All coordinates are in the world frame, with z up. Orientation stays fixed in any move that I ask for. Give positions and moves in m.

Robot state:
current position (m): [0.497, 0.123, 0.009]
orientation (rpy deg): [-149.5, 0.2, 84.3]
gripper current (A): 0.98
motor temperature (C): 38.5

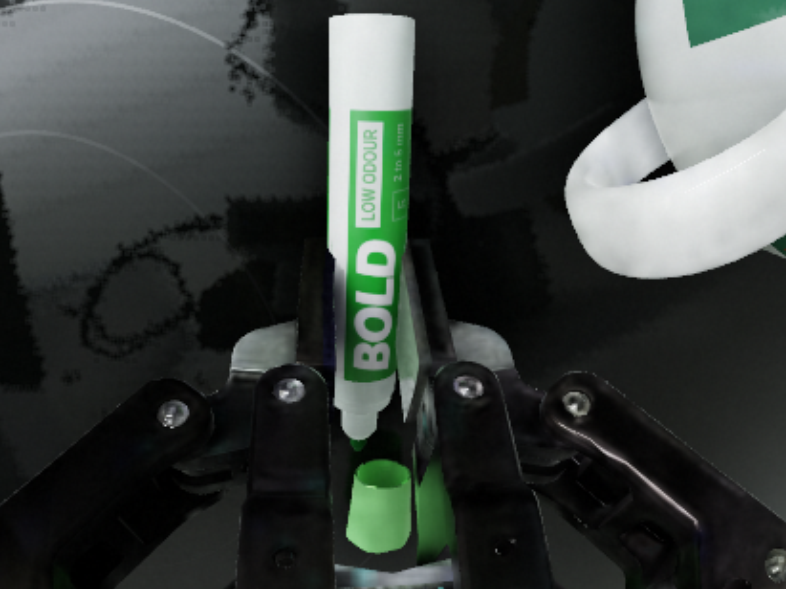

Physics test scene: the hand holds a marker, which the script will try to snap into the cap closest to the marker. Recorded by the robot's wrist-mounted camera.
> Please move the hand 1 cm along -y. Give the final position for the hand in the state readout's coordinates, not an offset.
[0.497, 0.113, 0.009]
